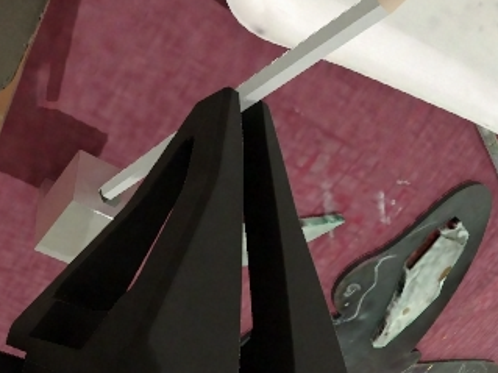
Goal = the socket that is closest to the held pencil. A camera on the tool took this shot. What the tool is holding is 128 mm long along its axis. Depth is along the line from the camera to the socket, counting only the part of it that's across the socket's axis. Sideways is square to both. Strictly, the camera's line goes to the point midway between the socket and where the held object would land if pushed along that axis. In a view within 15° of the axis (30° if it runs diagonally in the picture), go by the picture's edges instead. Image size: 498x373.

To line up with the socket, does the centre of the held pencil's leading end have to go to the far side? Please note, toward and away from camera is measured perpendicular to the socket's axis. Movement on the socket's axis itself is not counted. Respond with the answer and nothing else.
Yes
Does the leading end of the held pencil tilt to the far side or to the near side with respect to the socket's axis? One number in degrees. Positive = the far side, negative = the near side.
17
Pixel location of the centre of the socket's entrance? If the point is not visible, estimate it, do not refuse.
(109, 195)
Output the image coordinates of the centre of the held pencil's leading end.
(108, 191)
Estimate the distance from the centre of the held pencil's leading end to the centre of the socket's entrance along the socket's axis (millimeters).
7.7 mm
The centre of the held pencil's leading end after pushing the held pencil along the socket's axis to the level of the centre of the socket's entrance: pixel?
(97, 203)
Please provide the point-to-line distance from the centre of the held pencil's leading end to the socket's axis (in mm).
8.2 mm
